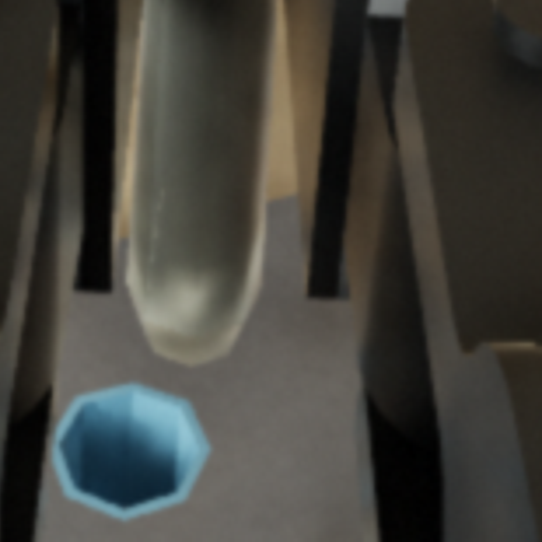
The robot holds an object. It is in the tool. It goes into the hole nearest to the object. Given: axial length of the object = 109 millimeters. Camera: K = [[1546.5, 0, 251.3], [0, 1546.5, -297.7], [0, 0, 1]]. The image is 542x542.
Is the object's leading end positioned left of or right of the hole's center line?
right
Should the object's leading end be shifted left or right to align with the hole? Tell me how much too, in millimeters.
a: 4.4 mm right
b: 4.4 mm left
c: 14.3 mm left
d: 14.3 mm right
b
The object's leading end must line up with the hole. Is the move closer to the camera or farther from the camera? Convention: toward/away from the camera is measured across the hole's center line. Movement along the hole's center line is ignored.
closer
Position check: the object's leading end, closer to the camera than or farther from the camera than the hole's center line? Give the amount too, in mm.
farther, 4.4 mm
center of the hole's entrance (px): (129, 446)
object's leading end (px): (191, 326)
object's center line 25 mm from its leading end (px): (206, 72)
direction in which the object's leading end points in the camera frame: [-0.06, 0.91, 0.41]
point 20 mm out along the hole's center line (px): (138, 255)
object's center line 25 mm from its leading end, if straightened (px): (209, 73)
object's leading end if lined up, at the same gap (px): (132, 367)
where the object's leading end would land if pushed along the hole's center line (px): (186, 403)
